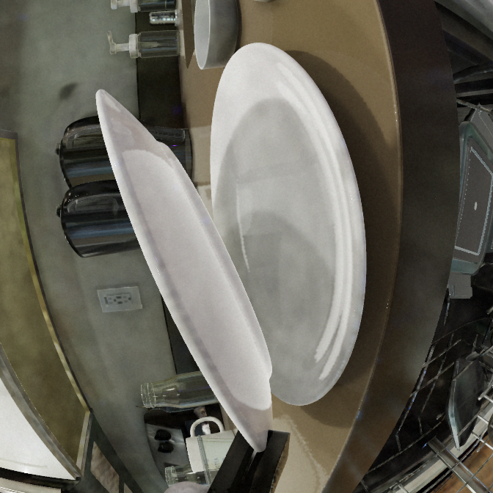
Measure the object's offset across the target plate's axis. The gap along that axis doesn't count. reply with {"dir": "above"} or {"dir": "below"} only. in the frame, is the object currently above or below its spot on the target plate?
{"dir": "below"}
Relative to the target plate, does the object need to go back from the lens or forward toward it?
Back from the lens, 4.5 mm.
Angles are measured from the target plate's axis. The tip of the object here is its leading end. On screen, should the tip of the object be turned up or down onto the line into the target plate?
down
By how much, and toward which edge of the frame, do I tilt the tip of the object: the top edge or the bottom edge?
16.5° toward the bottom edge
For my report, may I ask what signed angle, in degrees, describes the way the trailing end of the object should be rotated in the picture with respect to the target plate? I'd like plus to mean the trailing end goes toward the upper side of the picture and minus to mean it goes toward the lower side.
+16.5°
